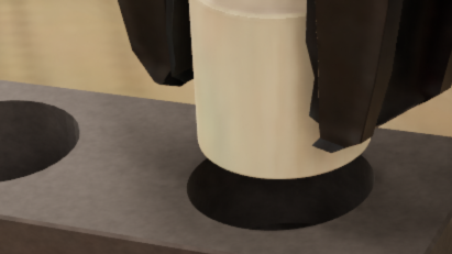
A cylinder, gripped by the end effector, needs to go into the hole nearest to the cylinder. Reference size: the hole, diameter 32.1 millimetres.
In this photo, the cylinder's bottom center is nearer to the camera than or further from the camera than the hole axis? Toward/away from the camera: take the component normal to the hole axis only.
further
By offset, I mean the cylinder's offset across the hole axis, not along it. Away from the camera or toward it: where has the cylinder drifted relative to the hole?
Away from it
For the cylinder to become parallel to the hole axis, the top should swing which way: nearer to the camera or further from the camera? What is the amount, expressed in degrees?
further, 1°
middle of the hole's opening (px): (279, 181)
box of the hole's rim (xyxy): [186, 136, 374, 230]
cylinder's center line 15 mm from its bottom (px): (281, 57)
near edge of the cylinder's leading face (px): (287, 180)
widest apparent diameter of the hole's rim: 188 px
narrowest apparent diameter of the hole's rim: 93 px
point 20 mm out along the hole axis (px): (273, 77)
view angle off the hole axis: 60°
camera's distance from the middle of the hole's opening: 32.7 cm
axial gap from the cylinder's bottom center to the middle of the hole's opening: 8.2 mm
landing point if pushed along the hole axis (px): (286, 177)
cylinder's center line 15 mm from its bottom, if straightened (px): (279, 57)
